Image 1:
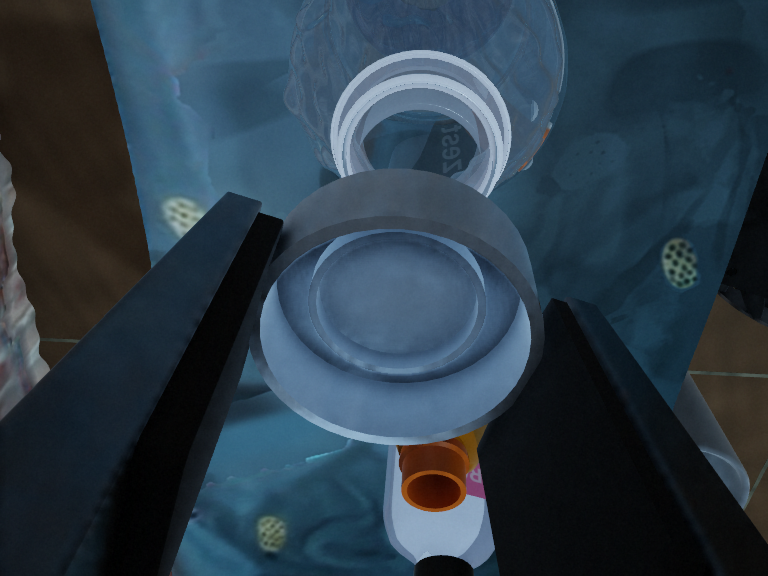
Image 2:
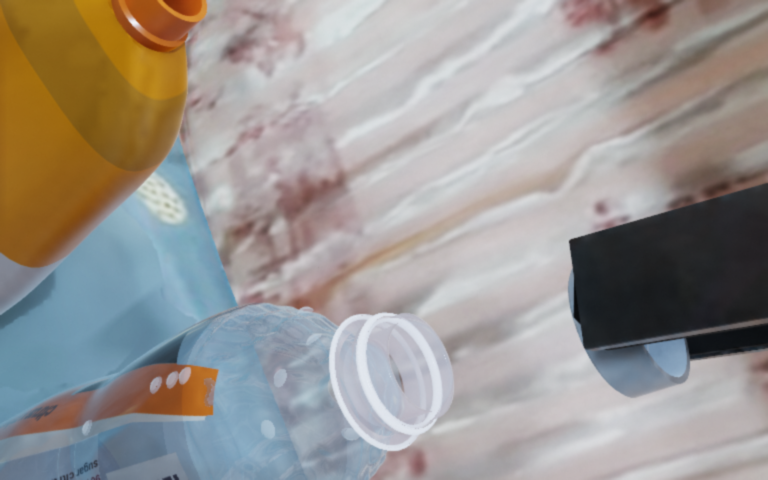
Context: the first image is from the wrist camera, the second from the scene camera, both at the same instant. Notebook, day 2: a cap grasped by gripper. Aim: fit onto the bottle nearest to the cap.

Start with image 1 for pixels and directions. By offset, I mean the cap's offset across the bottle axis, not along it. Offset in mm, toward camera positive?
8.2 mm
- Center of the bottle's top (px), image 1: (418, 171)
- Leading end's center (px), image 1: (398, 285)
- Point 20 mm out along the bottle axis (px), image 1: (415, 219)
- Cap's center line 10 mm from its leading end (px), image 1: (394, 334)
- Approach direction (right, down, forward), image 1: [0.07, -0.58, 0.82]
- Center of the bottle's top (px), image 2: (420, 364)
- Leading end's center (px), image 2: (605, 328)
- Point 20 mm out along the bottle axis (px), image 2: (479, 341)
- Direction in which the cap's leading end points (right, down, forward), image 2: [-0.73, 0.40, 0.55]
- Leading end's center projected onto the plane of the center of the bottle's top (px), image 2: (434, 391)
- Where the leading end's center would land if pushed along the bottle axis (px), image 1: (411, 132)

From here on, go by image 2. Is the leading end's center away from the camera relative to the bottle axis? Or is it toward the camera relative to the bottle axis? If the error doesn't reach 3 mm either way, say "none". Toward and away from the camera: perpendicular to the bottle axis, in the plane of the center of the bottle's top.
none

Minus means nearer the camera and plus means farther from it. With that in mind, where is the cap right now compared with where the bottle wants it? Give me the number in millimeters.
+2.0 mm
